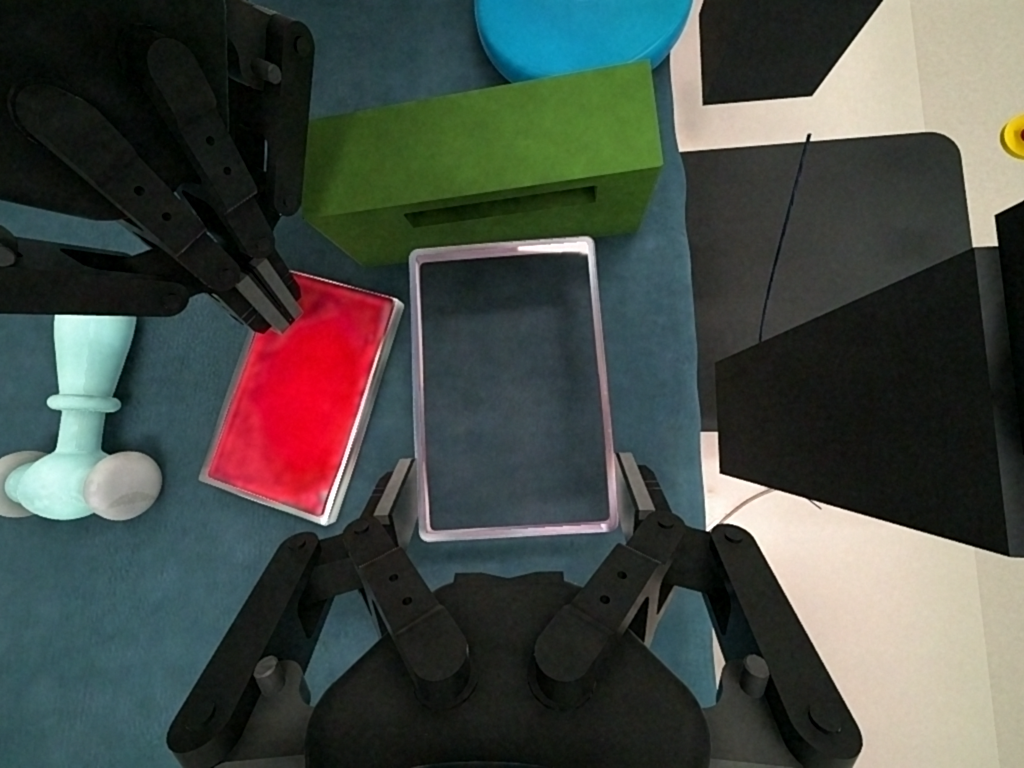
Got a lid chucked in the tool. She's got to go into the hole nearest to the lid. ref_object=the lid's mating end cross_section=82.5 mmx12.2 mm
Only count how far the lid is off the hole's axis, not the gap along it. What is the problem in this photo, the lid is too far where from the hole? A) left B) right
A

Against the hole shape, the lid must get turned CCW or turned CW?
CCW

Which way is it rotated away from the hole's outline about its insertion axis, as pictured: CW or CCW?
CW

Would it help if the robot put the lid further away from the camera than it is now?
No

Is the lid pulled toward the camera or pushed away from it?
pushed
